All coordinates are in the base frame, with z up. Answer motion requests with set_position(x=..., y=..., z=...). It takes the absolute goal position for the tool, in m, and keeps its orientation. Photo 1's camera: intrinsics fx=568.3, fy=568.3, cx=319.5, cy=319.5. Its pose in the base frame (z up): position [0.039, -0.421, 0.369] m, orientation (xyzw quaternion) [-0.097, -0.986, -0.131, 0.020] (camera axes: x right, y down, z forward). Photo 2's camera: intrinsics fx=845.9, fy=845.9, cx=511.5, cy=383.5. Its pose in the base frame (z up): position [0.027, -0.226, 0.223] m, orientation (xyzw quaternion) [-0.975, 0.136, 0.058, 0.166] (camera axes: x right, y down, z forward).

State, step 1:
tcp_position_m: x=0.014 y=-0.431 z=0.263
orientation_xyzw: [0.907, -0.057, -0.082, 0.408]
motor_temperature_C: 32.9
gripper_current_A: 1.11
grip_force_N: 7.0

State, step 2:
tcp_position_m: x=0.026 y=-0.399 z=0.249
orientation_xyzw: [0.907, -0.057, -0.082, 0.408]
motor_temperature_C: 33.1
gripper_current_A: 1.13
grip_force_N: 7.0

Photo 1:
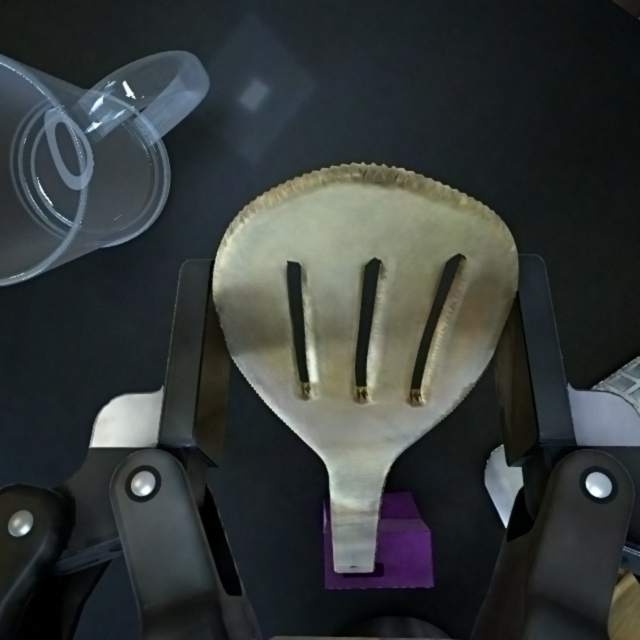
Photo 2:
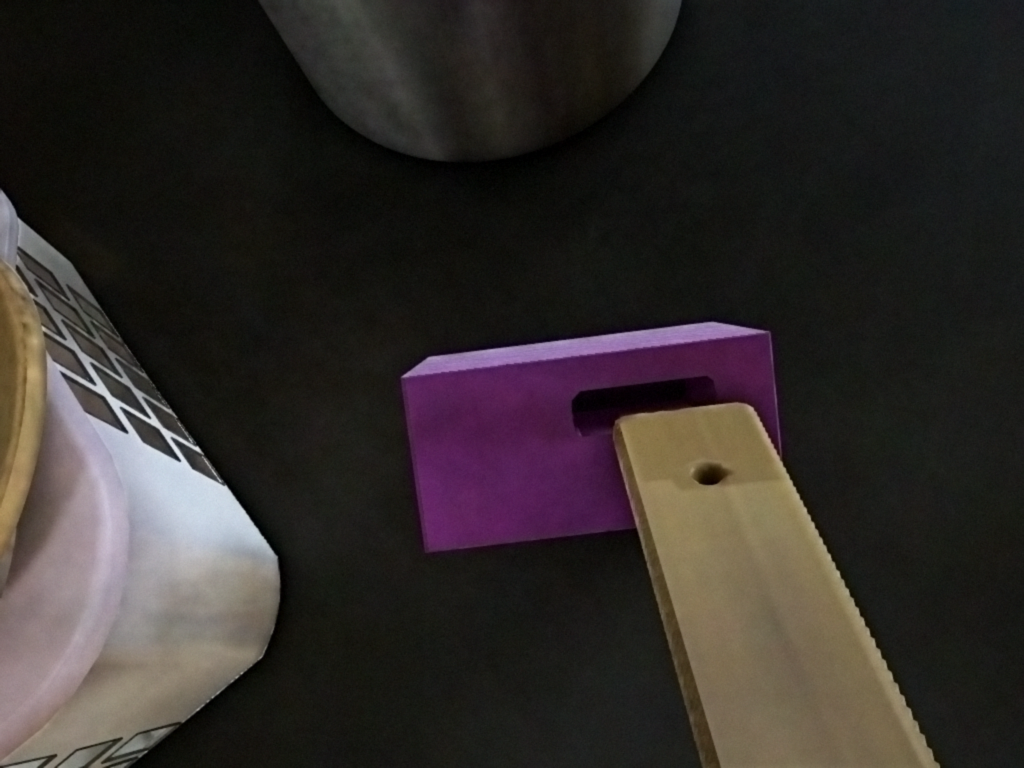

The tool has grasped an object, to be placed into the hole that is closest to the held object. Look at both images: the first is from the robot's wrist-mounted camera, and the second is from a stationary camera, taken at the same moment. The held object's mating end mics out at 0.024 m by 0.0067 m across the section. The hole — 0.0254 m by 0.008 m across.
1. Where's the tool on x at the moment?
0.026
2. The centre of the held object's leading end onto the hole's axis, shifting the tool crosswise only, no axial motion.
set_position(x=0.021, y=-0.396, z=0.251)
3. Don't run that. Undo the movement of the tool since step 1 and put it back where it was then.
set_position(x=0.014, y=-0.431, z=0.263)
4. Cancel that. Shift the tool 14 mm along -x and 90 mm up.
set_position(x=0.012, y=-0.399, z=0.339)
